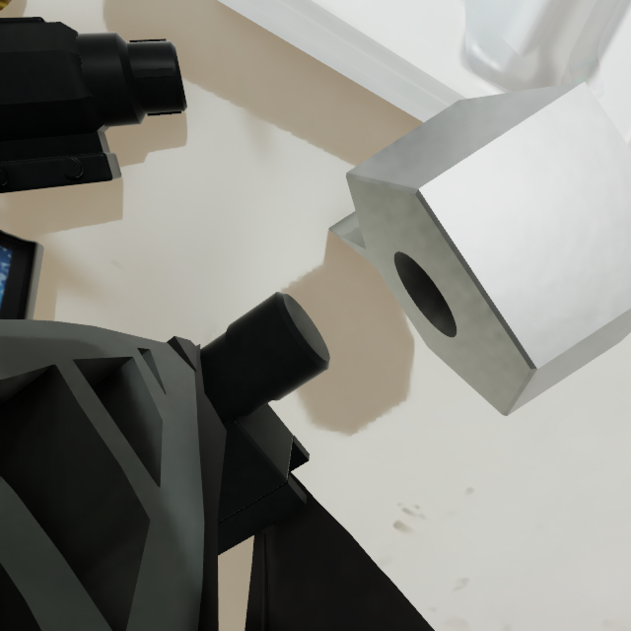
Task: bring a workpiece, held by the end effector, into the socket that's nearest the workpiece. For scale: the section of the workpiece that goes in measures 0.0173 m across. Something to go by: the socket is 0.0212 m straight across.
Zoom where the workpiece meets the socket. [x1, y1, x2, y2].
[100, 80, 490, 470]
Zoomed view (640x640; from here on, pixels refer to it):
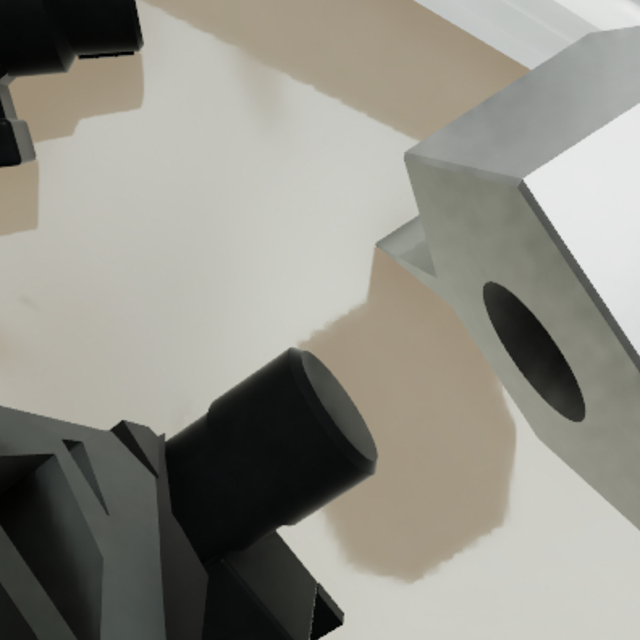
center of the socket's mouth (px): [531, 352]
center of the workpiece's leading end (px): [340, 405]
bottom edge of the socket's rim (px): [578, 422]
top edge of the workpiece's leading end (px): [299, 341]
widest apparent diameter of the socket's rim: 167 px
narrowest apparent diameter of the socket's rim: 45 px
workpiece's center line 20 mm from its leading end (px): [204, 495]
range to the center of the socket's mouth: 8.5 cm
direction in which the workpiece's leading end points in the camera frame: [0.82, -0.55, -0.17]
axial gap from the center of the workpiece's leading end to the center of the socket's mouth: 24 mm
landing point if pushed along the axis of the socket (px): [515, 291]
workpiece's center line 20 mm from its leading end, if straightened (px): [193, 500]

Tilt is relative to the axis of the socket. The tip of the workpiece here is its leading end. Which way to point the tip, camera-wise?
Away from the camera.

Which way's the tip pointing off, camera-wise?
Toward the camera.

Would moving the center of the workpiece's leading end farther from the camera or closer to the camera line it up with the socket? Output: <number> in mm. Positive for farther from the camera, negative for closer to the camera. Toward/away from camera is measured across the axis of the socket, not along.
9
